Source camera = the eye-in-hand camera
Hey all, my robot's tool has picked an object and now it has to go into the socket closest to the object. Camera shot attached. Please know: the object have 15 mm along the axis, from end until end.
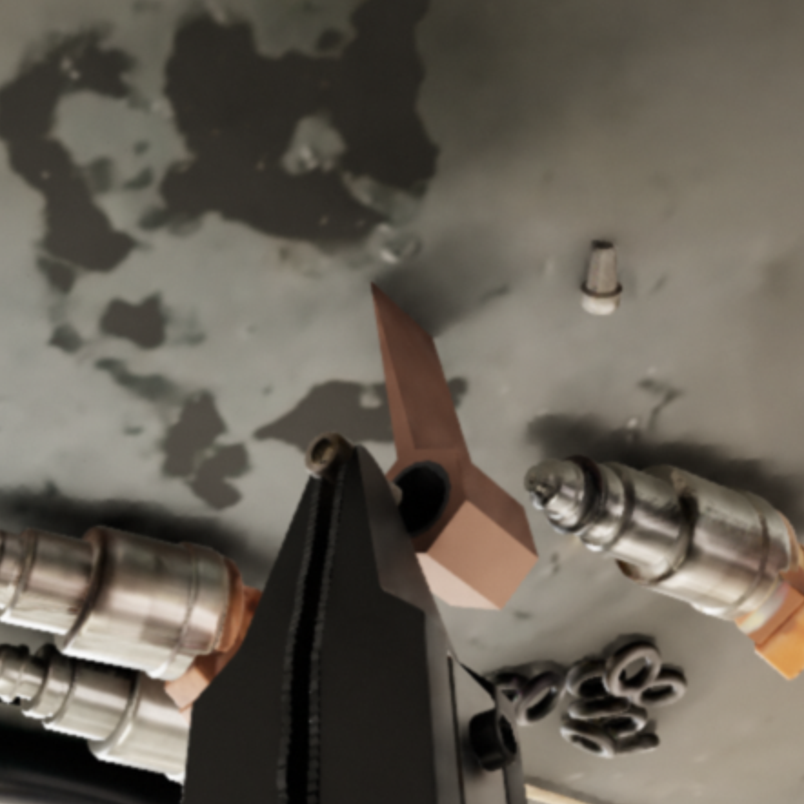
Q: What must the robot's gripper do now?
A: Tilt the object's rear end 2 deg up in the image and 2 deg toward the camera, pivoting on its leading end. Then push it straight in.

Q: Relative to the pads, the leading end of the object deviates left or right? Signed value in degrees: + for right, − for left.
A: 8
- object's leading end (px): (393, 501)
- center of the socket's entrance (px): (415, 499)
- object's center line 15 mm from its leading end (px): (321, 451)
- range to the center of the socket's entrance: 16.8 cm
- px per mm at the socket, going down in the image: 7.6
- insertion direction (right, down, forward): [0.57, 0.60, 0.56]
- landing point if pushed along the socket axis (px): (404, 508)
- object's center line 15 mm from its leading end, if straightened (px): (326, 449)
